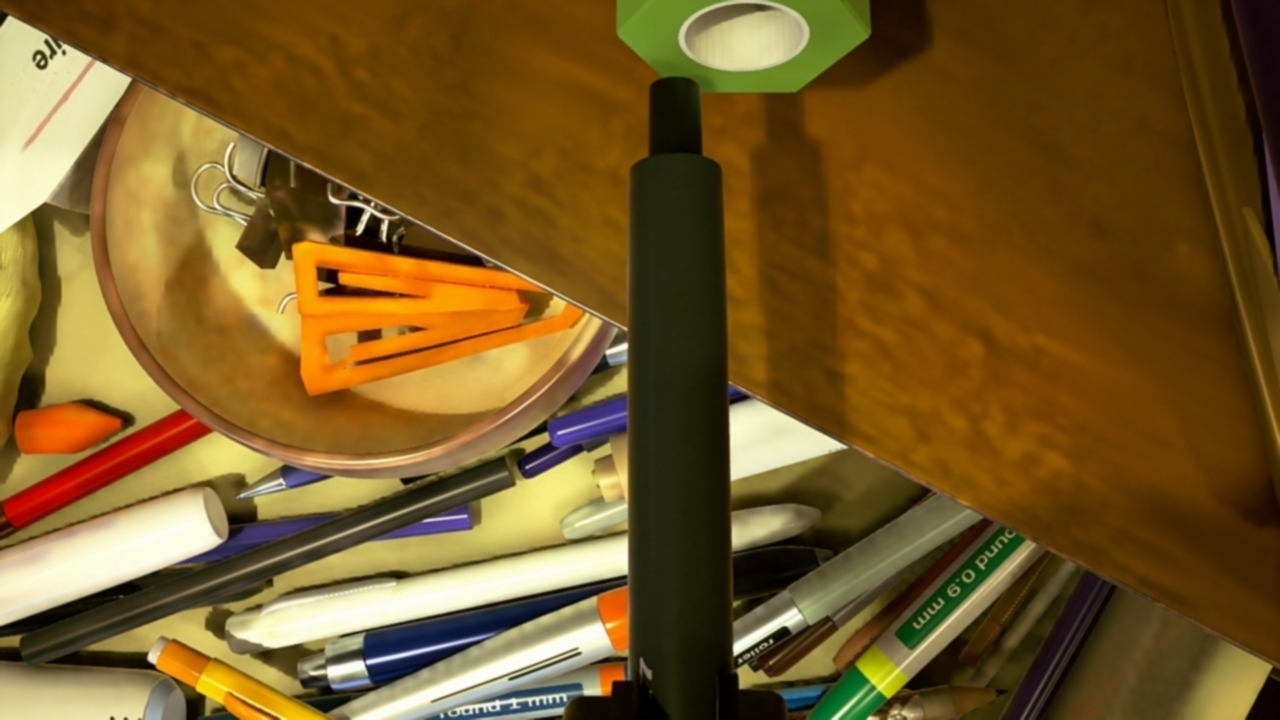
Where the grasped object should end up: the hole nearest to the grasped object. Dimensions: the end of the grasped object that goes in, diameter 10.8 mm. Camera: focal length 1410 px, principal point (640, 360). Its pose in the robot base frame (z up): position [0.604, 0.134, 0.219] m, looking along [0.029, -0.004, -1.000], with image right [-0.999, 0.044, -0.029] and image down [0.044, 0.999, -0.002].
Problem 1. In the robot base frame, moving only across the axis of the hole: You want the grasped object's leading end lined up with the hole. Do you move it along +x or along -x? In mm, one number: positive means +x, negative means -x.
-7.7
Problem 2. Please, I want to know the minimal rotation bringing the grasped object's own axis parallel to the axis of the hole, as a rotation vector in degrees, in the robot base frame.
[5, 0, 0]
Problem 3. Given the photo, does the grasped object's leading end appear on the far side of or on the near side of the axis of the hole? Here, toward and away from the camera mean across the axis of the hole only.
far side
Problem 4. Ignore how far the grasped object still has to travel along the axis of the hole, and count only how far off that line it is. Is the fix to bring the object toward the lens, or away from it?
Toward the lens, 4.7 mm.
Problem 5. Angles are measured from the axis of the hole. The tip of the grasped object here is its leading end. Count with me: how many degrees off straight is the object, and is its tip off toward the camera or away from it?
5 degrees, toward the camera.
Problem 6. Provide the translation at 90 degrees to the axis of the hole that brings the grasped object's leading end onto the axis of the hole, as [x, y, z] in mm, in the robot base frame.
[-7.7, -1.3, 4.6]
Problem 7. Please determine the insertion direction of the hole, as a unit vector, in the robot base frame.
[-0.03, -0.94, -0.33]
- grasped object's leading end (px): (674, 86)
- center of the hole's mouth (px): (743, 36)
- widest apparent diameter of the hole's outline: 119 px
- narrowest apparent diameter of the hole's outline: 65 px
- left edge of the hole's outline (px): (684, 38)
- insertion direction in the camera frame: [0.00, -0.94, 0.33]
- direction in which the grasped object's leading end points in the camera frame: [0.00, -0.97, 0.25]
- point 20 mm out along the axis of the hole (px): (748, 202)
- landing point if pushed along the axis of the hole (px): (674, 61)
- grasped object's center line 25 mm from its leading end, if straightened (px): (676, 293)
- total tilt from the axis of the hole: 5°
